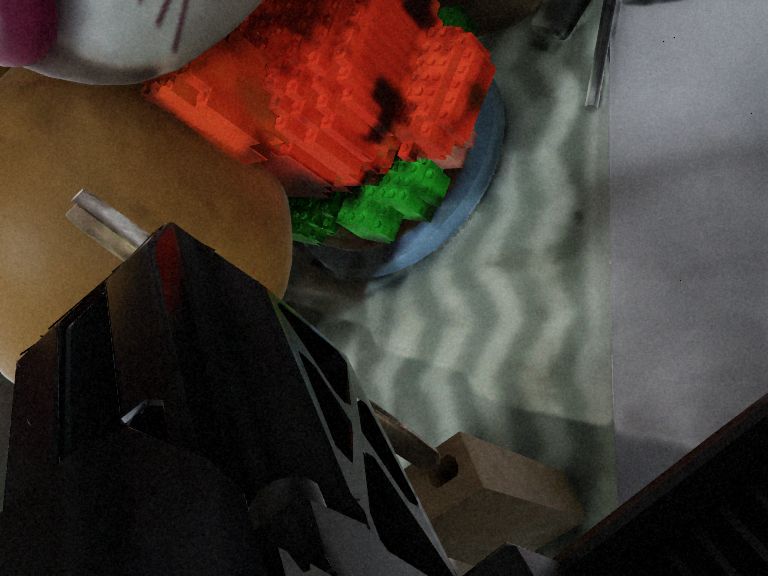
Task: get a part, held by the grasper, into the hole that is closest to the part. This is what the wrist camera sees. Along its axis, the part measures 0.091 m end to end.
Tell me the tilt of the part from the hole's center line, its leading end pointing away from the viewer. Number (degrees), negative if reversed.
-9
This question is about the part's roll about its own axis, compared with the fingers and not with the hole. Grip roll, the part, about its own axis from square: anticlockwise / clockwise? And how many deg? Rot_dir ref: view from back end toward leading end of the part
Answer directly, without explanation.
clockwise, 12°
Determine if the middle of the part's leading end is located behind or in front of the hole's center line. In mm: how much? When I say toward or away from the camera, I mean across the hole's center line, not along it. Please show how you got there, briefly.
Leading end at [435, 464], hole at [443, 471]
Gap along the axis ≈ 0.4 mm
Pushed straight in, it lands at [436, 465]
Its miss has a component of 7.6 px away from the viewer
Scale that way ≈ 3.86 px/mm
Offset = 7.6 / 3.86 = 2.0 mm
So: behind, 2.0 mm
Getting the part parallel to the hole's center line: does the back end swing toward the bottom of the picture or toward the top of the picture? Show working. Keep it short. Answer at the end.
Leading end at [435, 464]
50 mm back along its center line: [271, 344]
If it were straight, that would be at [269, 412]
The difference has a component of 67.4 px toward the top of the picture
At about 5.87 px/mm, that's 67.4 / 5.87 = 11.5 mm
Its back end leans asin(11.5 / 50) = 13° that way, so its leading end points toward the bottom of the picture
So: down
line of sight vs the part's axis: 45°
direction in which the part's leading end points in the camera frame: [0.63, 0.56, 0.54]
